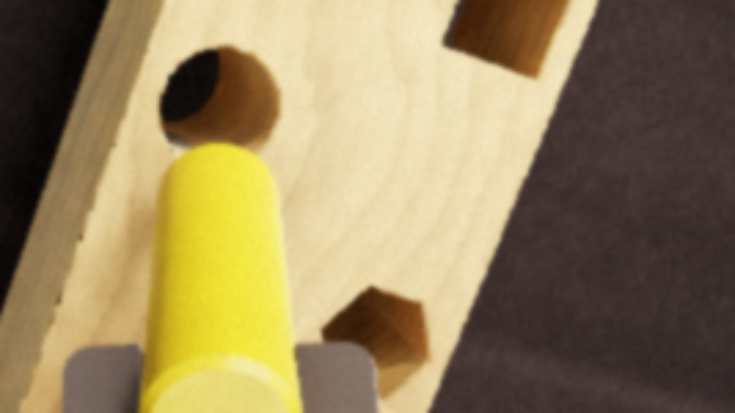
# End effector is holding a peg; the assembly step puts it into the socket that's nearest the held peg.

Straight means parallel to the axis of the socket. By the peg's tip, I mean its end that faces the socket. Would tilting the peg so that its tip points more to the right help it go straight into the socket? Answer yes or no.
no

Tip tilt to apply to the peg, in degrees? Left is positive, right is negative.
+15°

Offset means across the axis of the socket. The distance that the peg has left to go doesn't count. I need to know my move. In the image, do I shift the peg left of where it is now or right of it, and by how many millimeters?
Right of it, 2 mm

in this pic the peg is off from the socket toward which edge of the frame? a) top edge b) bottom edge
b

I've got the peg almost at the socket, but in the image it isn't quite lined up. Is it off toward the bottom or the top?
bottom

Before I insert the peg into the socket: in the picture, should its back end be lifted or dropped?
Lifted

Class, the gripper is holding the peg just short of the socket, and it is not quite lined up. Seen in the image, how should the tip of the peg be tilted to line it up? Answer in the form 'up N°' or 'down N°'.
down 9°

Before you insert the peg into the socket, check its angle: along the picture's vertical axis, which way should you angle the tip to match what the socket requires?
Down
